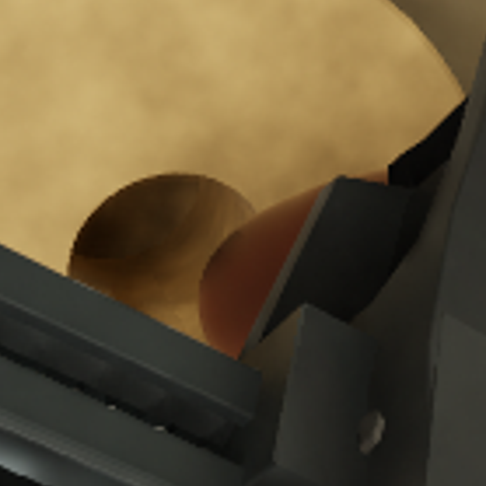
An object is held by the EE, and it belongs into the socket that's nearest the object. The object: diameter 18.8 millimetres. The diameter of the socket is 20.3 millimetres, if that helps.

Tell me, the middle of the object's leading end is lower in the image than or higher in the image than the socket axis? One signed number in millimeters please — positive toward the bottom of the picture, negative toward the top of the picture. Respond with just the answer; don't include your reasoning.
+3.1

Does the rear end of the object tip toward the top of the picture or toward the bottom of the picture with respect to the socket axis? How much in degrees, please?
26 degrees up

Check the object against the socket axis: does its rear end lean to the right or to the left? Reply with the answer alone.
Right
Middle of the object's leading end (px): [271, 308]
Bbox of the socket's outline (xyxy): [67, 173, 272, 364]
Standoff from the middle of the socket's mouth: 6.4 mm
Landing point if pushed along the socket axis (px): [254, 286]
